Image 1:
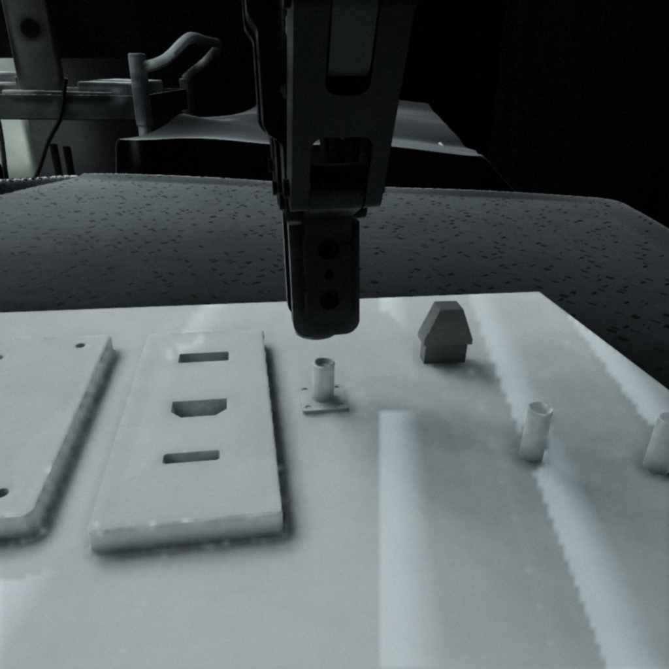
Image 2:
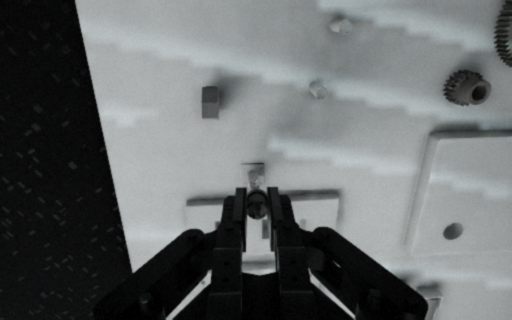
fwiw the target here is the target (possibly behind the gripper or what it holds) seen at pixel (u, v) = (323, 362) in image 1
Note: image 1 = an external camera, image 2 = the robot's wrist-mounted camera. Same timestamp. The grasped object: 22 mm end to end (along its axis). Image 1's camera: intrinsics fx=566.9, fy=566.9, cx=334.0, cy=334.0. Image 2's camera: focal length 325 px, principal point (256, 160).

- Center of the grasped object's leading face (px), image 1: (315, 332)
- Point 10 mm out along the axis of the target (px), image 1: (323, 337)
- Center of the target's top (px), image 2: (254, 185)
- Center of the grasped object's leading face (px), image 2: (256, 198)
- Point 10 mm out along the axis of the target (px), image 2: (255, 192)
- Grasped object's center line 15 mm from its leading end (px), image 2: (257, 210)
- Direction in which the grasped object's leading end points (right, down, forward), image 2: [-0.01, -0.42, 0.91]
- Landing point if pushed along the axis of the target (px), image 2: (255, 188)
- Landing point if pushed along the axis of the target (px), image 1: (315, 363)
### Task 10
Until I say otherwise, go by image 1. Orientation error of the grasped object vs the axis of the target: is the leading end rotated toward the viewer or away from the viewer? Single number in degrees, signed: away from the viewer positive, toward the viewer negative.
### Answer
-4.0
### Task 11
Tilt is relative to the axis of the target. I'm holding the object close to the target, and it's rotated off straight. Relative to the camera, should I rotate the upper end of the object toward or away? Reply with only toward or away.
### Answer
toward
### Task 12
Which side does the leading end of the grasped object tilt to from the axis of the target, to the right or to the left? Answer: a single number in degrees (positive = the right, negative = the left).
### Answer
0.7
